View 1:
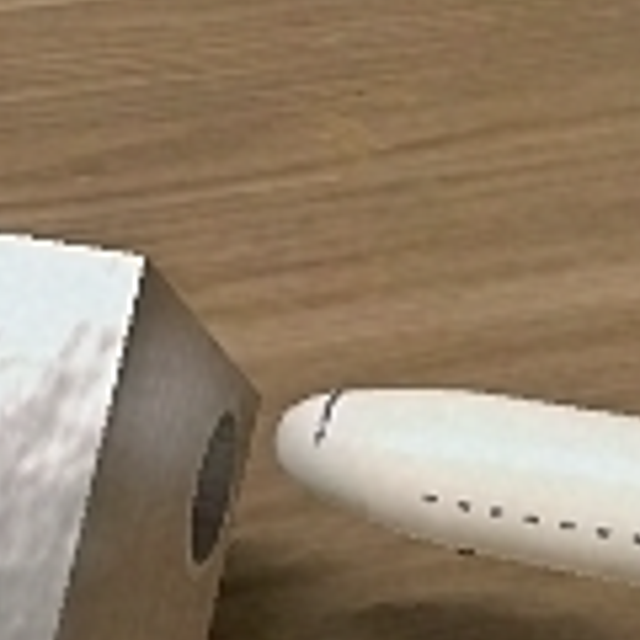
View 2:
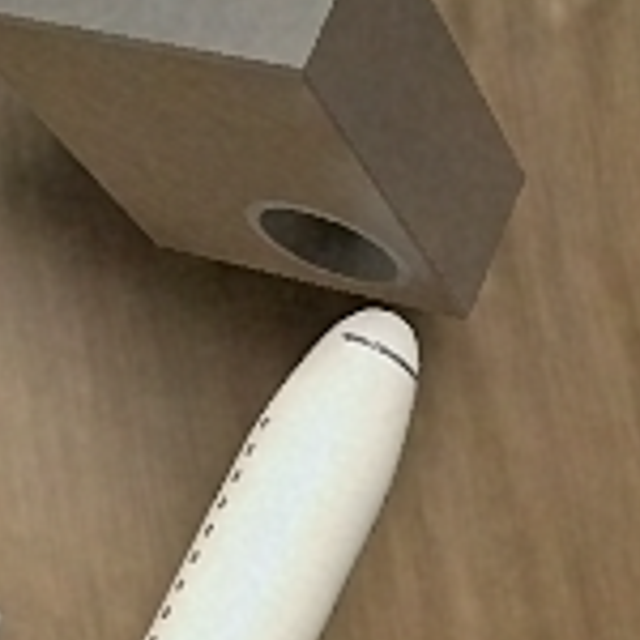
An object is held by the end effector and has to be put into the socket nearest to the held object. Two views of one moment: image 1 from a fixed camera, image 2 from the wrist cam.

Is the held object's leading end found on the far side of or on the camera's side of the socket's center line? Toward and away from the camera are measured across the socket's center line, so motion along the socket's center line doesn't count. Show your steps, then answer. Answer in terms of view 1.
View 1: leading end at (273, 434), socket at (214, 488)
View 2: leading end at (393, 313), socket at (327, 246)
Let g be the gap along the axis, d the offset away from view 1's camera, and s the offset downward in view 1
s ≈ -6.6 mm
In view 1 it looks 4.9 mm out along the axis: 0.98 g + 0.22 d + 0.01 s = 4.9
In view 2 it looks 9.2 mm across the axis (right is positive): 0.59 d - 0.81 s = 9.2
Solving: g = 3.6 mm, d = 6.5 mm
Answer: Far side
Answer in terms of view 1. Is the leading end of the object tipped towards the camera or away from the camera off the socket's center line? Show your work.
If it were straight, the object would be seen about 79° from end-on
It's seen about 74° from end-on
Its rear end leans 79 - 74 = 5° towards the camera, so its leading end points away from the camera
Answer: Away
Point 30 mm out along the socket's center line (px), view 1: (516, 549)
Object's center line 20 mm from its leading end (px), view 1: (464, 470)
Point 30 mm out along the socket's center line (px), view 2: (218, 501)
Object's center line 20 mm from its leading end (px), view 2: (314, 475)
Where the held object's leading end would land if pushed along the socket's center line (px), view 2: (405, 283)
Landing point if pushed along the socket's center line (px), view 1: (241, 428)
